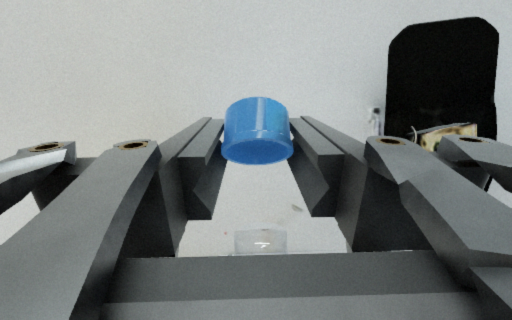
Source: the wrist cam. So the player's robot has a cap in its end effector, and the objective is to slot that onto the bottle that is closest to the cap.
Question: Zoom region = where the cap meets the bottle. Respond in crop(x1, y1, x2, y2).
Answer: crop(150, 80, 390, 320)
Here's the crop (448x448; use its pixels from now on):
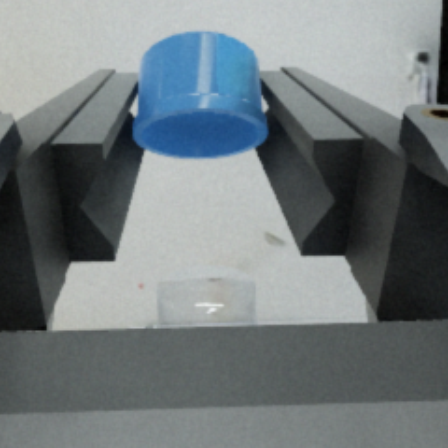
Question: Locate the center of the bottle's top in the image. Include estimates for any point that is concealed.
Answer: (205, 285)
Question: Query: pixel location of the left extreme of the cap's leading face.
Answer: (133, 139)
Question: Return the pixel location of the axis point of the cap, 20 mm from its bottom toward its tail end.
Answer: (198, 67)
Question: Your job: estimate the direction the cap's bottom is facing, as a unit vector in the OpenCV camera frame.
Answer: [0.02, 0.94, -0.34]
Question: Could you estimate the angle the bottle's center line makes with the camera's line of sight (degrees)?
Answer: 64°
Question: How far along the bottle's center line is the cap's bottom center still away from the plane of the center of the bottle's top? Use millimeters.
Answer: 38.8 mm
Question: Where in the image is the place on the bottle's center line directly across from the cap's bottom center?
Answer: (199, 137)
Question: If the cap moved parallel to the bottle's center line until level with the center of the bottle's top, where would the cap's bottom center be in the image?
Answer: (206, 288)
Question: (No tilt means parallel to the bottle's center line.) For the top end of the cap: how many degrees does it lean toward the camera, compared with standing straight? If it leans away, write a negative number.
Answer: -27°
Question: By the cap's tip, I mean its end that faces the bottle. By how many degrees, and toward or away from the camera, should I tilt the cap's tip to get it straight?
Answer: 27 degrees, away from the camera.
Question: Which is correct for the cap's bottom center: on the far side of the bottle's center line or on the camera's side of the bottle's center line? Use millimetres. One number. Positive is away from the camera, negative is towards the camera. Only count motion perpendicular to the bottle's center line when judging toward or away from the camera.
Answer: -1.6
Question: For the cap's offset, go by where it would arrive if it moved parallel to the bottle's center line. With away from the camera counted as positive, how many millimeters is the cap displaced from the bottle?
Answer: -1.6 mm
